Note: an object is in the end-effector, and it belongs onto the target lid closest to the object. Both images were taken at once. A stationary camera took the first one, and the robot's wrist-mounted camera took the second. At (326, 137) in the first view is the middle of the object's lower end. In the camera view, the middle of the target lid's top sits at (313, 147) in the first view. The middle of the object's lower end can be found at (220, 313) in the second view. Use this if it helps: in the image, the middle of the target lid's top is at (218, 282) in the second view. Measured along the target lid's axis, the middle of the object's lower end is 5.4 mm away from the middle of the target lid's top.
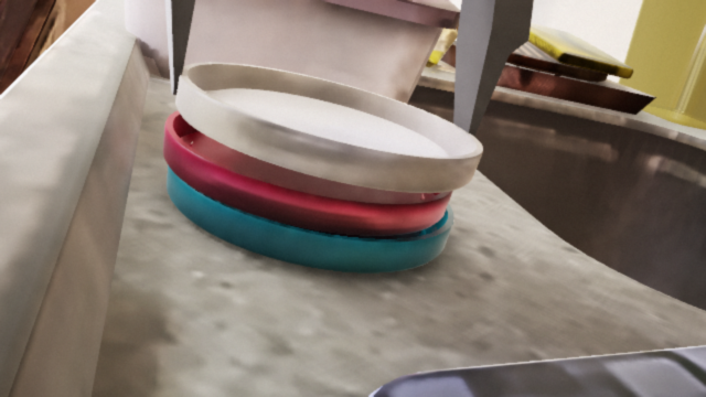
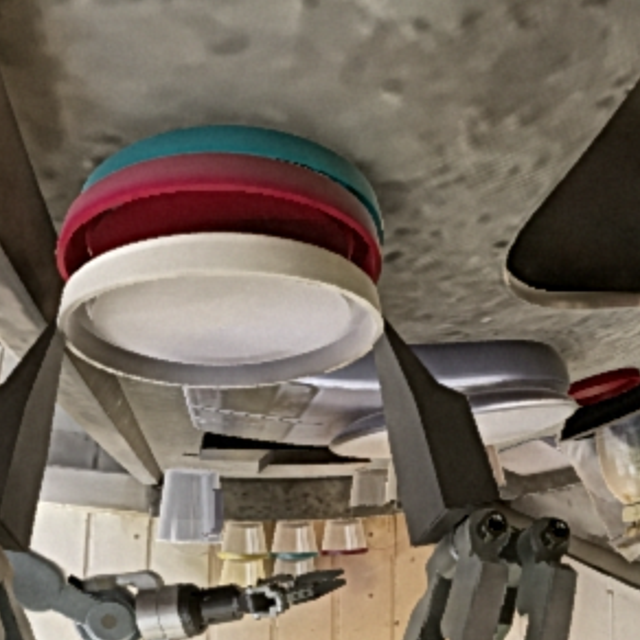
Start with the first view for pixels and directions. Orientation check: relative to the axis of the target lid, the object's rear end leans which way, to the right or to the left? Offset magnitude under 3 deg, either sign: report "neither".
neither
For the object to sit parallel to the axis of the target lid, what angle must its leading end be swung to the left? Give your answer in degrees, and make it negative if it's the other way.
-1
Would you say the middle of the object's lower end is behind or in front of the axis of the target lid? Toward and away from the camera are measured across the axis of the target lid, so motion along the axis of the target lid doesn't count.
In front
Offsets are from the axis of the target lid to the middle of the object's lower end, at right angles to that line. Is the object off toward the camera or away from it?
toward
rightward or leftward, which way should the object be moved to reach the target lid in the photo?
leftward
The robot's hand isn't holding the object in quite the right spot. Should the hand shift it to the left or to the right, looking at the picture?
It should shift it to the left.
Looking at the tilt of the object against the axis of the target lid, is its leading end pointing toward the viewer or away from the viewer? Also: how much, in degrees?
Toward, 1 deg
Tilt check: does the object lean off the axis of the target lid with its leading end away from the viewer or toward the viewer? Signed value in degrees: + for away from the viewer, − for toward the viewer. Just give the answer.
-1
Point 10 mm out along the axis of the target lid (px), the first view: (321, 112)
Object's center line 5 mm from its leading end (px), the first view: (331, 119)
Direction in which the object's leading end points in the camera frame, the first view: [-0.25, 0.92, 0.30]
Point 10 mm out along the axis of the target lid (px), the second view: (217, 319)
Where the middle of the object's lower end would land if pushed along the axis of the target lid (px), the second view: (221, 295)
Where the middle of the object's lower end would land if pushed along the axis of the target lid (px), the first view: (322, 155)
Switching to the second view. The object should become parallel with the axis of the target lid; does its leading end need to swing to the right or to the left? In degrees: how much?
Right, 1 deg
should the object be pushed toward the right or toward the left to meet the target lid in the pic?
toward the left
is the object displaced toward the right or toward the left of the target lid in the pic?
toward the right
